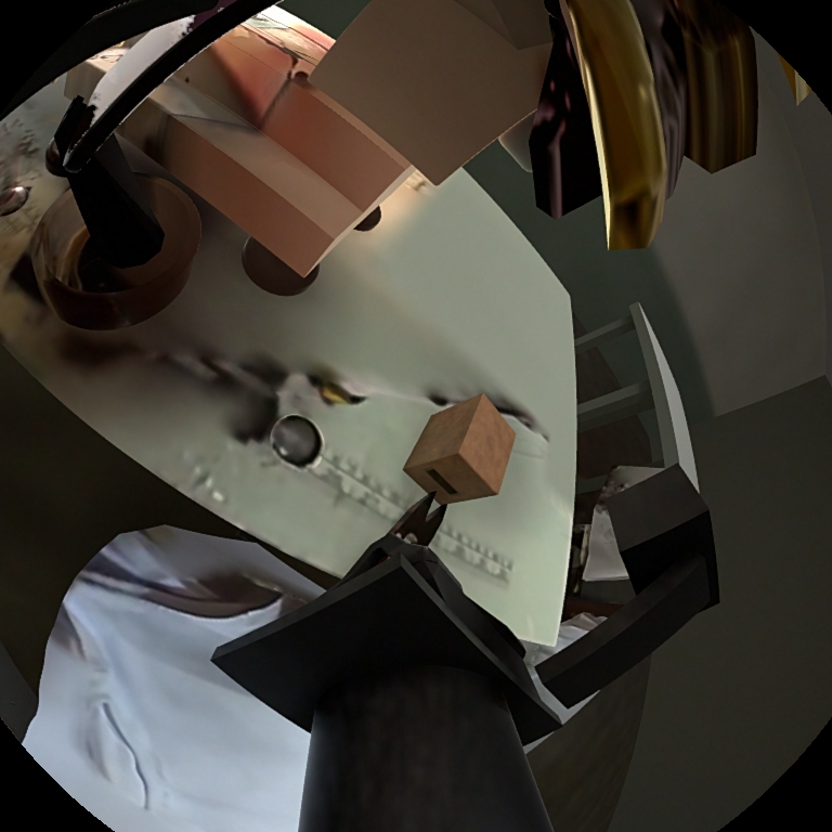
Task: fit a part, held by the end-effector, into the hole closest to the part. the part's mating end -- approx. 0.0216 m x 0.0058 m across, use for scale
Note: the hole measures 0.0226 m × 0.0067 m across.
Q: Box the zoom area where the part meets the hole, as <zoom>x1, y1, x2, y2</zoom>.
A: <zoom>370, 450, 510, 590</zoom>
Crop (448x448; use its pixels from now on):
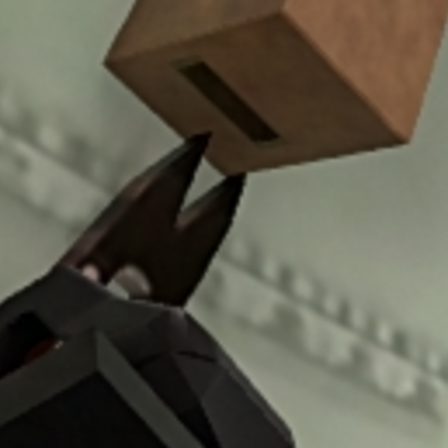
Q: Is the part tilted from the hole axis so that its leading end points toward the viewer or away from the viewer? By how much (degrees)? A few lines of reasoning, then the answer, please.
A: If it were straight, the part would be seen about 60° from end-on
It's seen about 58° from end-on
Its rear end leans 60 - 58 = 2° toward the viewer, so its leading end points away from the viewer
Answer: 2 deg away
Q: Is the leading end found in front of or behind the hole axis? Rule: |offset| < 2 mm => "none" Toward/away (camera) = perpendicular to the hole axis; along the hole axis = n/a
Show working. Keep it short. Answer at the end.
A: Leading end at (222,153), hole at (230,104)
Gap along the axis ≈ 2.8 mm
Pushed straight in, it lands at (227,141)
Its miss has a component of 35.6 px away from the viewer
Scale that way ≈ 2.79 px/mm
Offset = 35.6 / 2.79 = 12.8 mm
Answer: Behind
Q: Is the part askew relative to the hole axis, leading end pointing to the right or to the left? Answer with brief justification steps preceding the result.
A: Leading end at (222,153)
30 mm back along its center line: (134,269)
If it were straight, that would be at (161,287)
The difference has a component of 32.7 px to the left
At about 5.76 px/mm, that's 32.7 / 5.76 = 5.7 mm
Its rear end leans asin(5.7 / 30) = 11° that way, so its leading end points to the right
Answer: Right
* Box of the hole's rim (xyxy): [176, 61, 281, 143]
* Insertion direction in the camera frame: [0.38, -0.67, 0.64]
